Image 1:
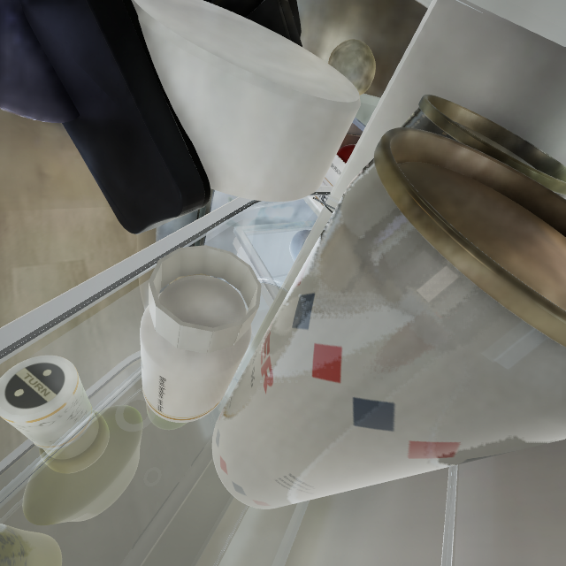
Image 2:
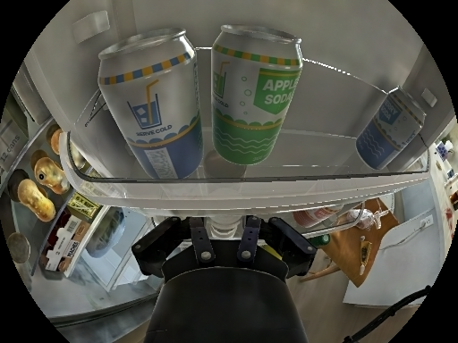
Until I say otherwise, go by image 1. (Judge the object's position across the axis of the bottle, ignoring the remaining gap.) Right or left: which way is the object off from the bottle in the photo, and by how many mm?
Left, 1.9 mm
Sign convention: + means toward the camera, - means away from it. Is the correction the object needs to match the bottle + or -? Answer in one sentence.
The correction is +.
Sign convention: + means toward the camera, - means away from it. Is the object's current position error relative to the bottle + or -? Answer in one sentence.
The error is -.
